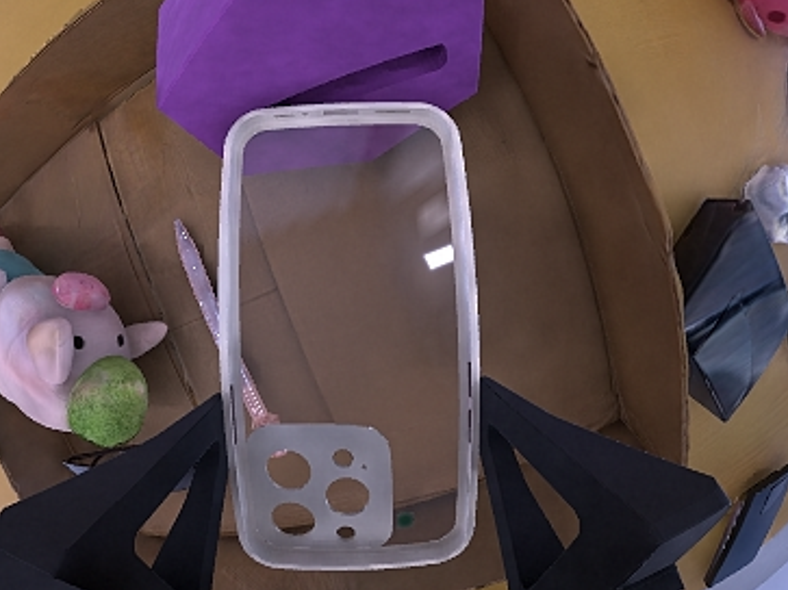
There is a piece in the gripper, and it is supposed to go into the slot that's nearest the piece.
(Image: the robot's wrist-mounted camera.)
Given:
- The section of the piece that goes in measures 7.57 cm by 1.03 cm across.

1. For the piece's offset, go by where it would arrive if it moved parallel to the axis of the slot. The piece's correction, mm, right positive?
1.5 mm

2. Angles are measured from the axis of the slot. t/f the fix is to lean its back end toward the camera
true

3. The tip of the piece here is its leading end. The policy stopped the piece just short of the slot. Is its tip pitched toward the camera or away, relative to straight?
Its tip is pitched toward the camera.

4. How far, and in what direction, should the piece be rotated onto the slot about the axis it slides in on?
13 degrees counterclockwise

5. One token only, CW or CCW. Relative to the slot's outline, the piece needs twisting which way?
CCW

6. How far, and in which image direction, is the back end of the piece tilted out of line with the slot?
14° to the left

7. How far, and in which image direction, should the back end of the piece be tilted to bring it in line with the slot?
14° to the right

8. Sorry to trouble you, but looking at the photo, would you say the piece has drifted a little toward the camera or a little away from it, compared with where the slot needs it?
toward

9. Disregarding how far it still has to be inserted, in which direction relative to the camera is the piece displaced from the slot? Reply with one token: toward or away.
toward

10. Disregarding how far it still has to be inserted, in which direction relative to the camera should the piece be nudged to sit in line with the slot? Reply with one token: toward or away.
away
